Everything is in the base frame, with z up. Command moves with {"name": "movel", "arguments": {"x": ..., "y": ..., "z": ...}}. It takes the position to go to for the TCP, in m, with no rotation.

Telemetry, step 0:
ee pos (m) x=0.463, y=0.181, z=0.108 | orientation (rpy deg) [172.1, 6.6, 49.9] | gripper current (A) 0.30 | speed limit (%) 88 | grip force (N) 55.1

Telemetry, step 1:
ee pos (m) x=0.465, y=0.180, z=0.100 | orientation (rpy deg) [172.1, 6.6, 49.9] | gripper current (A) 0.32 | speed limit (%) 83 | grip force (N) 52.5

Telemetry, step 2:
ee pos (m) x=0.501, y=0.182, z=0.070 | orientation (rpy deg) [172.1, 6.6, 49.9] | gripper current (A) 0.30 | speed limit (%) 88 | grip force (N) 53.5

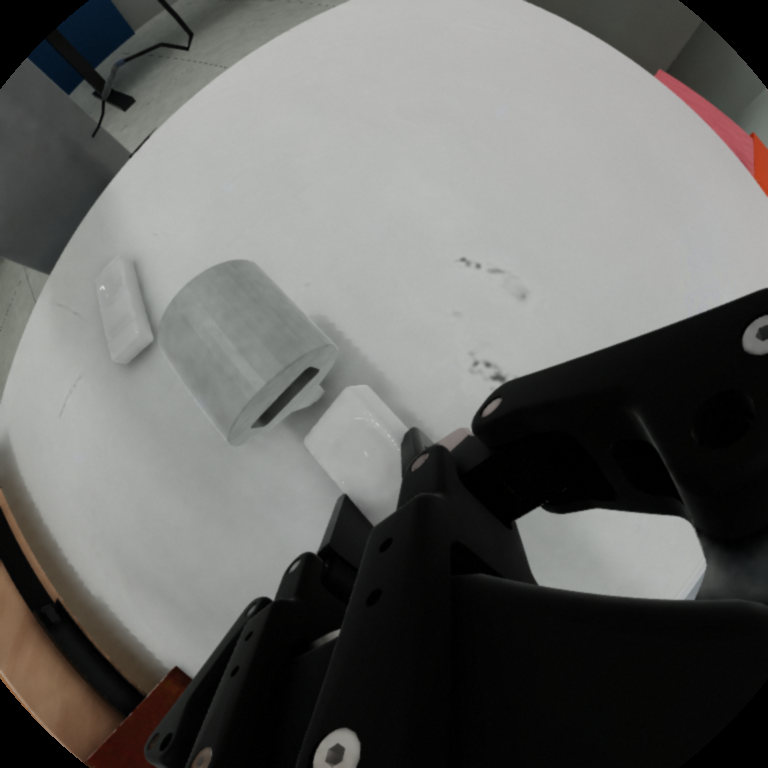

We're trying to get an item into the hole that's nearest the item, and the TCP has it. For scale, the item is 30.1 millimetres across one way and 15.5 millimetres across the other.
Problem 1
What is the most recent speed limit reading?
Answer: 88%
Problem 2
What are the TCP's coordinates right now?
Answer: x=0.501, y=0.182, z=0.070
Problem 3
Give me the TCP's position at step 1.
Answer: x=0.465, y=0.180, z=0.100
